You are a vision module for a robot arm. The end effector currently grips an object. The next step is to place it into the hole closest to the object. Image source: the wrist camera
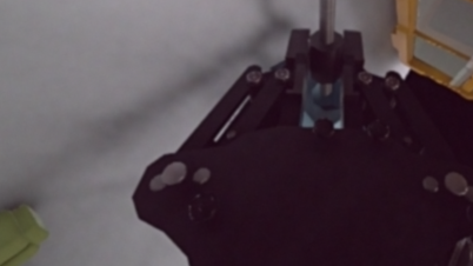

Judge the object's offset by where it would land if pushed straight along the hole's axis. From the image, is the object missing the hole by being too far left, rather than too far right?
Yes
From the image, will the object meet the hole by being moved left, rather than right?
No
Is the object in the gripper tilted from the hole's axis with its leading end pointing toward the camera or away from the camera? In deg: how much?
7 deg toward
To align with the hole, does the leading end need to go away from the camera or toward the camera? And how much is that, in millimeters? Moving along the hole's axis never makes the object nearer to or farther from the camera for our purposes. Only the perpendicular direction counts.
0.5 mm away
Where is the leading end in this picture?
(325,93)
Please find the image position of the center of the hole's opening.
(330,94)
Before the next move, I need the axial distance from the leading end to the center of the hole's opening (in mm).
1.3
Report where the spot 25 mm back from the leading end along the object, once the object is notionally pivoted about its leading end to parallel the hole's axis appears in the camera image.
(325,62)
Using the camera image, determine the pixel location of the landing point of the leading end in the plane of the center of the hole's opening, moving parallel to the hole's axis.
(325,95)
